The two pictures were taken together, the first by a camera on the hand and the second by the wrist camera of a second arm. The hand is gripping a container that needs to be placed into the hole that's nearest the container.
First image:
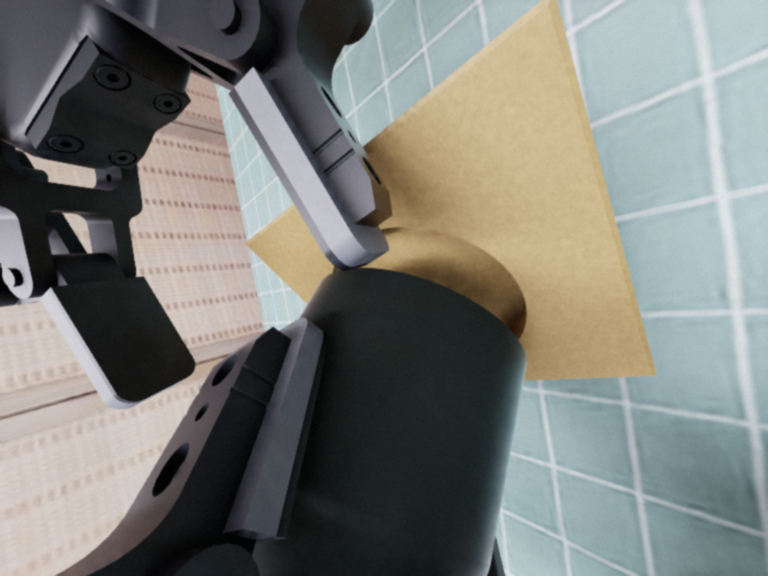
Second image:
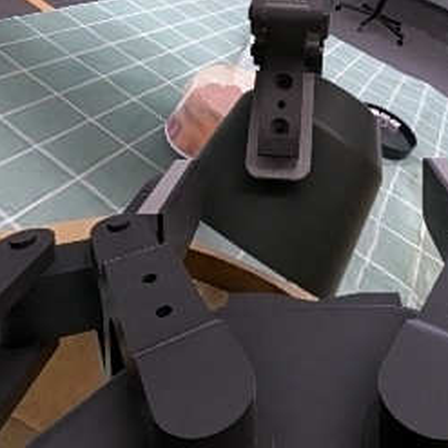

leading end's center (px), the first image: (409, 340)
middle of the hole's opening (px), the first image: (418, 311)
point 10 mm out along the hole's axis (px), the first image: (412, 330)
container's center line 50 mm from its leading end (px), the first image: (348, 499)
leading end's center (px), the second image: (248, 245)
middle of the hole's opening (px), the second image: (233, 286)
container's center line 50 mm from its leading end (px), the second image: (311, 136)
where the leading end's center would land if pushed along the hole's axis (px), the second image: (231, 286)
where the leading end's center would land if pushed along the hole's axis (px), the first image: (419, 310)
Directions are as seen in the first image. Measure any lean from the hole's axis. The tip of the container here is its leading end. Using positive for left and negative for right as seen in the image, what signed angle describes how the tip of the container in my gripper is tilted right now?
-3°
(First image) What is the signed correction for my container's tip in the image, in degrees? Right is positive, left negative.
-3°
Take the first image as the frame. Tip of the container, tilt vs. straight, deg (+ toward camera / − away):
10°
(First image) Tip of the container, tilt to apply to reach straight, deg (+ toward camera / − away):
-10°
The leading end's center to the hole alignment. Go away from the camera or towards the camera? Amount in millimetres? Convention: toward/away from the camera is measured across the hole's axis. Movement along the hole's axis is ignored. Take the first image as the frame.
away, 0.7 mm
